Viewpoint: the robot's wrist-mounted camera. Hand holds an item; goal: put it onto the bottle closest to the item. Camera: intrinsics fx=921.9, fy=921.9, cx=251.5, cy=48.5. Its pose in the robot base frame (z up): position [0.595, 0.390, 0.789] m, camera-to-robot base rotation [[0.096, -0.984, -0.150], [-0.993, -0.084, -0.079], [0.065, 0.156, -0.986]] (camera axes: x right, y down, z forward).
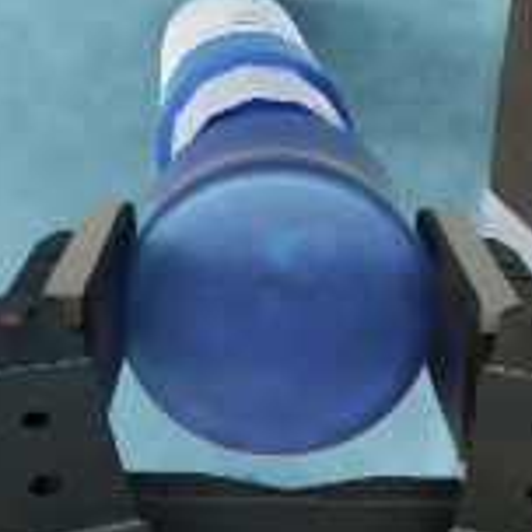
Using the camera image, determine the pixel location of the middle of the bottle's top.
(266, 186)
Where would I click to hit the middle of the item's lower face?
(274, 232)
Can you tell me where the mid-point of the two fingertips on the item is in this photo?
(275, 271)
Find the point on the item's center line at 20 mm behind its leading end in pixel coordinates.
(275, 282)
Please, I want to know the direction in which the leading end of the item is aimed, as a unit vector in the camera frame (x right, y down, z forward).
[0.01, -0.21, 0.98]
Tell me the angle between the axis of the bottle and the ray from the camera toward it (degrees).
18
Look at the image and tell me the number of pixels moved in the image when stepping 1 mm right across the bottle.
5.0
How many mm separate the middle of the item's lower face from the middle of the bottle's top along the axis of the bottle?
17.3 mm
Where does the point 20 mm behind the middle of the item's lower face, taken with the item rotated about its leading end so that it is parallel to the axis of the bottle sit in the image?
(285, 276)
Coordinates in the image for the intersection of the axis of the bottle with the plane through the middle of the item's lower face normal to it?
(273, 215)
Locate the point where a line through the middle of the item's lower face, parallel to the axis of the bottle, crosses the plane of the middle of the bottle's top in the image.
(266, 202)
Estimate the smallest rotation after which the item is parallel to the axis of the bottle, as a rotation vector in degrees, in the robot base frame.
[4, 4, 0]
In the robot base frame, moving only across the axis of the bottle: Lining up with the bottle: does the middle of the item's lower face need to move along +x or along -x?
+x
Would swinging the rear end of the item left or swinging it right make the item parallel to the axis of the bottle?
Right
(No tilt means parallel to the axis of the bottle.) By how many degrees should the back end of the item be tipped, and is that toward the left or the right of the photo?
5°, toward the right.
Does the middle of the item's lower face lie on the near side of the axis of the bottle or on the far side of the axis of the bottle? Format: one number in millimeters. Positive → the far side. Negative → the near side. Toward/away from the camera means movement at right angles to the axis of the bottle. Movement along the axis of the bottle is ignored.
+3.3
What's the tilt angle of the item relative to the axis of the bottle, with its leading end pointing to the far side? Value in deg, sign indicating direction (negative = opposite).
-2
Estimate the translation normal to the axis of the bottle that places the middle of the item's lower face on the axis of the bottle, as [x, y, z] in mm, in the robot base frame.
[3.4, 0.4, 0.0]
